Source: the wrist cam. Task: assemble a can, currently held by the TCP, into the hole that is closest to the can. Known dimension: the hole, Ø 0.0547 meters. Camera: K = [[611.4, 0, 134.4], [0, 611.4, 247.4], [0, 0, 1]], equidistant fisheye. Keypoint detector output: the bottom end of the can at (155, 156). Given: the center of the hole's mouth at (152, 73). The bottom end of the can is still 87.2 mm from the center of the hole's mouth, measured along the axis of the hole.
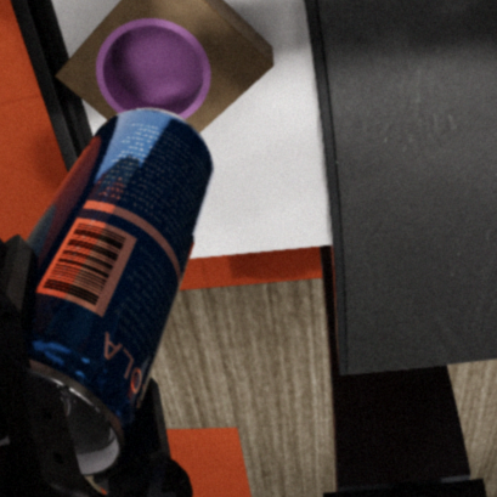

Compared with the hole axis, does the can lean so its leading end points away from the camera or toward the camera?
Toward
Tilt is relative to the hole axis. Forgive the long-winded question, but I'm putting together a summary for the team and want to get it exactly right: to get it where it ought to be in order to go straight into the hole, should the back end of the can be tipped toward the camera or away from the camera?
Toward
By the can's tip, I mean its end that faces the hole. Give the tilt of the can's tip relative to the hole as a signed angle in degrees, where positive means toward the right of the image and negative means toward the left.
+4°
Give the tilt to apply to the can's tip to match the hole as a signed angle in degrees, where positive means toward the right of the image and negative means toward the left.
-4°
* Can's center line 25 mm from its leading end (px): (139, 190)
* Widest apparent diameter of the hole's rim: 101 px
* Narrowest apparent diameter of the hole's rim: 92 px
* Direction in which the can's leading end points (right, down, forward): [0.27, -0.63, 0.73]
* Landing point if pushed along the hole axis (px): (180, 83)
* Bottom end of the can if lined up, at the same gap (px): (120, 145)
